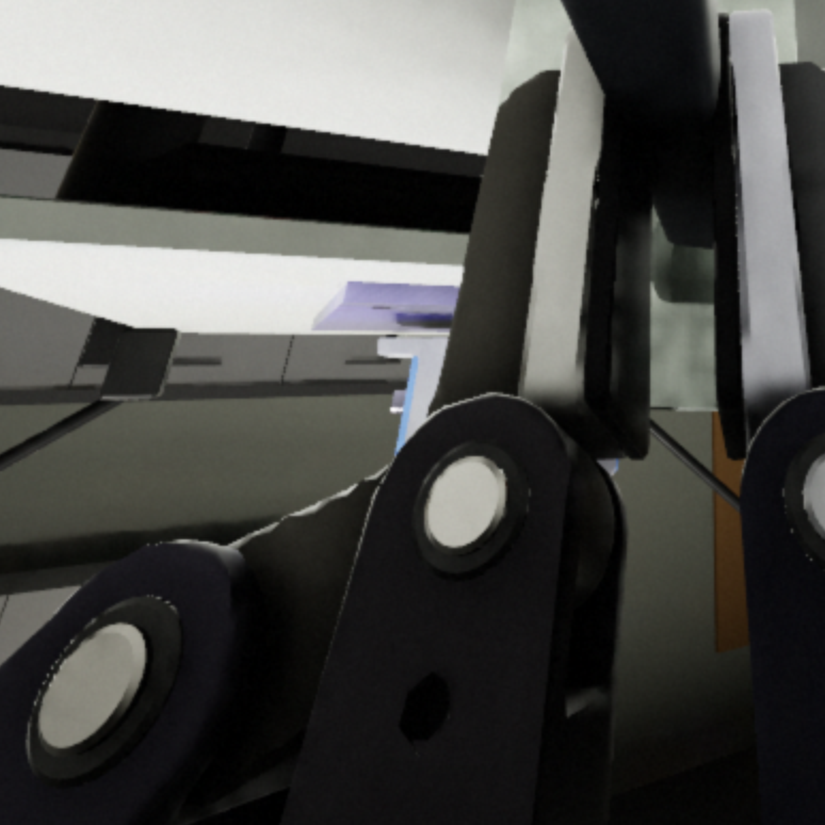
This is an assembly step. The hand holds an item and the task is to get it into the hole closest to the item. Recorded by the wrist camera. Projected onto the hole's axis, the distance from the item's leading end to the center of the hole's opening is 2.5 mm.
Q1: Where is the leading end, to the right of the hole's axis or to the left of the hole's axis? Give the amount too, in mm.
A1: right, 0.2 mm

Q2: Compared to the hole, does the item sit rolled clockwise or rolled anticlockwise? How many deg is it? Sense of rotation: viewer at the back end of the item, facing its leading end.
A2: clockwise, 5°

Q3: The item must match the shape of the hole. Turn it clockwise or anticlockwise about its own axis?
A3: anticlockwise

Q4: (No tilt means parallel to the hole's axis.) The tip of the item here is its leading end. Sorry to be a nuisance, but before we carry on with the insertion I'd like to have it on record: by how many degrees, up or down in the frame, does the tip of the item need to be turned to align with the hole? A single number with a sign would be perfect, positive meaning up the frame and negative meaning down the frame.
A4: +5°

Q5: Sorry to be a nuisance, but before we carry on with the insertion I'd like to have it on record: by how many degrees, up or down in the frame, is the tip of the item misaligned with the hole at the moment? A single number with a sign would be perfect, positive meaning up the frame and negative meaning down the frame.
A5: -5°

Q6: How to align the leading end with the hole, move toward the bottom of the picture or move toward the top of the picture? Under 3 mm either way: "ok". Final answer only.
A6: down

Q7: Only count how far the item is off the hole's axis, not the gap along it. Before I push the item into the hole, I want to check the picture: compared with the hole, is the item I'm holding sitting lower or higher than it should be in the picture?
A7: higher

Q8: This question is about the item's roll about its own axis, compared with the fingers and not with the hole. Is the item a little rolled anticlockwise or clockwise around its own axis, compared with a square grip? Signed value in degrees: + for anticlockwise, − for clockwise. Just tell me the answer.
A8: -8

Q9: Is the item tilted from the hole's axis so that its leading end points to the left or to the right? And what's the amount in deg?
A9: left, 1°
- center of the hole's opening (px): (697, 257)
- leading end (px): (697, 220)
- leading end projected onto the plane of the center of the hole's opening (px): (699, 223)
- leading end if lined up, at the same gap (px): (696, 255)
